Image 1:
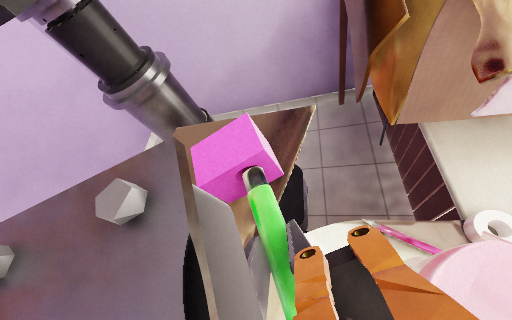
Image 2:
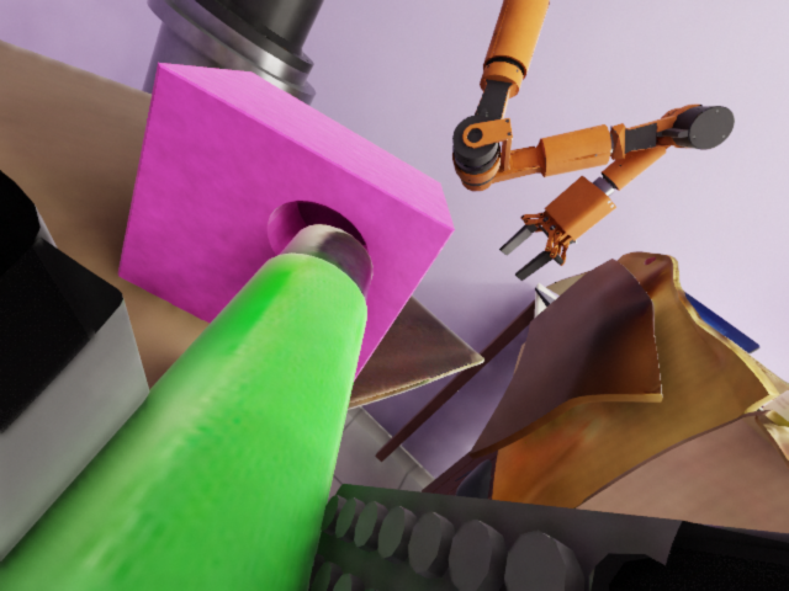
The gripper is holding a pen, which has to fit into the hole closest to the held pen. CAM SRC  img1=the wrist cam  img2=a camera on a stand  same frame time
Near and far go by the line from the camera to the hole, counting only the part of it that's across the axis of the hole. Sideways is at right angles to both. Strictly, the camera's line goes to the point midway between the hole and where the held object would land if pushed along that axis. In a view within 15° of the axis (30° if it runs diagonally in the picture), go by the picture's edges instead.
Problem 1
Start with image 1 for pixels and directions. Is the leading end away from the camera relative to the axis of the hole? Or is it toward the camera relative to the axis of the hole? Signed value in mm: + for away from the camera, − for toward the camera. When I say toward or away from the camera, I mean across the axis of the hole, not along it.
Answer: -1.6

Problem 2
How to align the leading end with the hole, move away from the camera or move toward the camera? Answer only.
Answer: Away

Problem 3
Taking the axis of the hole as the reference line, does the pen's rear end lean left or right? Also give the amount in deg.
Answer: 1° left

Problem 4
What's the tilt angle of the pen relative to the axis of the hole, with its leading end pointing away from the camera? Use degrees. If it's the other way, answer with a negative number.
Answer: +1
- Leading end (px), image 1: [251, 171]
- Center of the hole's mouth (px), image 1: [247, 173]
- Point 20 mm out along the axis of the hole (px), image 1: [254, 192]
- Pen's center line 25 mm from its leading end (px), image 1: [260, 195]
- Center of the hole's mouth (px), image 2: [319, 246]
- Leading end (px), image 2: [336, 254]
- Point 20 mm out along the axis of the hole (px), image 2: [295, 287]
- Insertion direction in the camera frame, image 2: [0.04, -0.49, 0.87]
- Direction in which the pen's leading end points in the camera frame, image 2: [0.05, -0.47, 0.88]
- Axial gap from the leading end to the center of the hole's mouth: 0.7 mm
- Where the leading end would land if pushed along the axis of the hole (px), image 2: [336, 253]
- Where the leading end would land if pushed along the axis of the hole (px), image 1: [251, 170]

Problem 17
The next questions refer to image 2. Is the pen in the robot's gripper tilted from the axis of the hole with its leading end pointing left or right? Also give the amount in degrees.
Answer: 1° right

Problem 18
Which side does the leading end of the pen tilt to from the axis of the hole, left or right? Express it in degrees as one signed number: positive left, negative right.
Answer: -1
